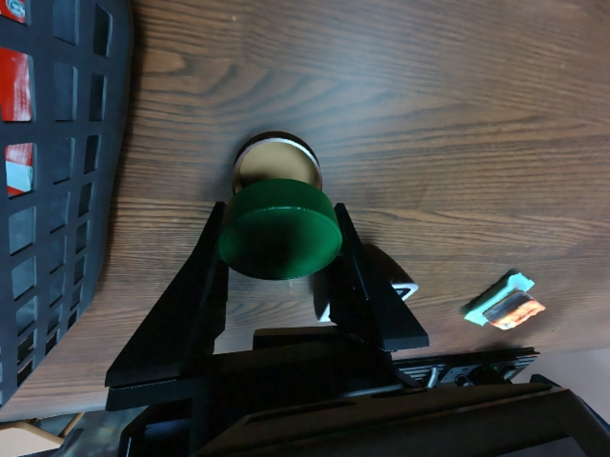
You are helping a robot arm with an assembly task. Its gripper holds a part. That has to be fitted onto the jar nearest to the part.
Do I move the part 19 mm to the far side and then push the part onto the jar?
Not yet. That move goes the wrong way. Tilt the part's tail end 19.8° to the near side, pivoting on its leading end. Shift the part 19 mm to the near side. Then slide it straight on.
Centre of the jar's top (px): (278, 187)
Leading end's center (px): (281, 225)
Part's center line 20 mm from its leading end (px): (283, 251)
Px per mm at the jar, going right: 1.5
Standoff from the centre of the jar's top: 18 mm
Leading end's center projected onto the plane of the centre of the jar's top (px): (280, 213)
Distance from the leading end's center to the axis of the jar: 19 mm
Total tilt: 19.8°
